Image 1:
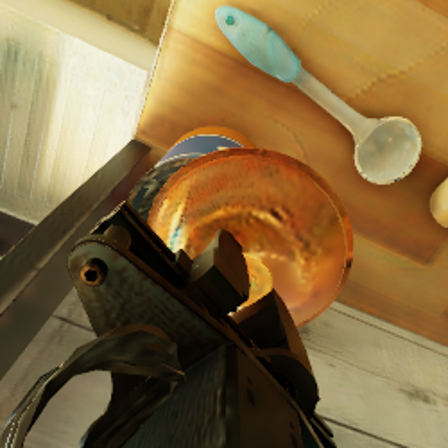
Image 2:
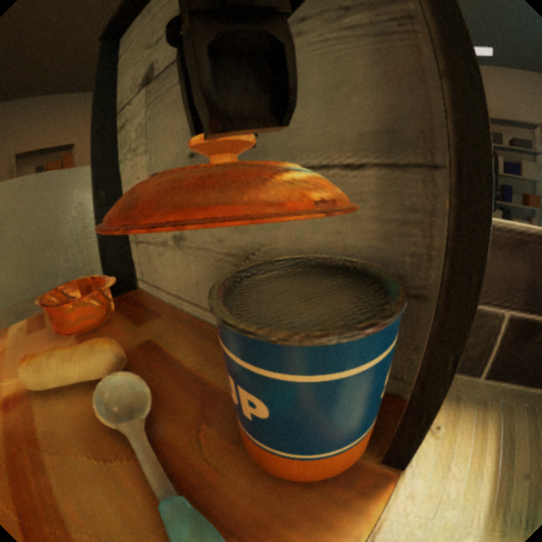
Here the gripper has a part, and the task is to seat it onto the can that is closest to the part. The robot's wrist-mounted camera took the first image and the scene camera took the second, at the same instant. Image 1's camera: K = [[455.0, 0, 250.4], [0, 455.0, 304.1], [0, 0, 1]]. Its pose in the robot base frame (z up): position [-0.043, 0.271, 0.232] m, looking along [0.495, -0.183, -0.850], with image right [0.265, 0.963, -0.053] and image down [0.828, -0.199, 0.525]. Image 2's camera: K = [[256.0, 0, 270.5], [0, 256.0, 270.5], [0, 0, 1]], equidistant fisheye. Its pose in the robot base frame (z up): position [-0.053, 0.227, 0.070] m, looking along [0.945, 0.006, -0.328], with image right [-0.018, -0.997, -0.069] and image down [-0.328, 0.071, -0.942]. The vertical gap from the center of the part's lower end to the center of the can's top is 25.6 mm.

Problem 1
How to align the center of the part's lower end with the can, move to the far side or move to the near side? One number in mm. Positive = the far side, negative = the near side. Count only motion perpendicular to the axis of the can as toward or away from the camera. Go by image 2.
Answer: -4.7
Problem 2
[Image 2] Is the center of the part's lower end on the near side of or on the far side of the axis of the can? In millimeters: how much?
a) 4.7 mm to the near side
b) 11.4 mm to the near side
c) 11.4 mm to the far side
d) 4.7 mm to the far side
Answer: d
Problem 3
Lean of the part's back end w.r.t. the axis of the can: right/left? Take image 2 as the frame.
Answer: right
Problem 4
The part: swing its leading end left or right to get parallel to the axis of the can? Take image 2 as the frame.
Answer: right
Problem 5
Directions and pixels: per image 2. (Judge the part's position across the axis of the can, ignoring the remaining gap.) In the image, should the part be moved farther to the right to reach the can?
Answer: Yes
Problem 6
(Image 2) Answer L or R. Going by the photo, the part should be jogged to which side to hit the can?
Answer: R
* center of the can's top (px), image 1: x=195, y=233
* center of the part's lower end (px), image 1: x=248, y=253
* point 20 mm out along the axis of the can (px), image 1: x=188, y=251
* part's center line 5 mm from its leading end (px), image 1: x=247, y=258
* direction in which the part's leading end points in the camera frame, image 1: [0.08, -0.54, 0.84]
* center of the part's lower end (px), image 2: x=226, y=209
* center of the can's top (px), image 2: x=307, y=281
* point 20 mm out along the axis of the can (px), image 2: x=305, y=222
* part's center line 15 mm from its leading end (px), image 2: x=223, y=164
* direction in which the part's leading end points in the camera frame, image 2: [0.04, 0.95, 0.32]
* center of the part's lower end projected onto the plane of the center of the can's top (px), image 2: x=234, y=281
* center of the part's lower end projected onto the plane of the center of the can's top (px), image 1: x=251, y=229
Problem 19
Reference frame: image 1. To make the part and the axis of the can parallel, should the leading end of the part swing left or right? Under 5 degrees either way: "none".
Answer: none
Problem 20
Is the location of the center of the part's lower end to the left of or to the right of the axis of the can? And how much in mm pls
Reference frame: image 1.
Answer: 24.0 mm right
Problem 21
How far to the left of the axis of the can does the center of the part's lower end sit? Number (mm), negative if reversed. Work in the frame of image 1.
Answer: -24.0
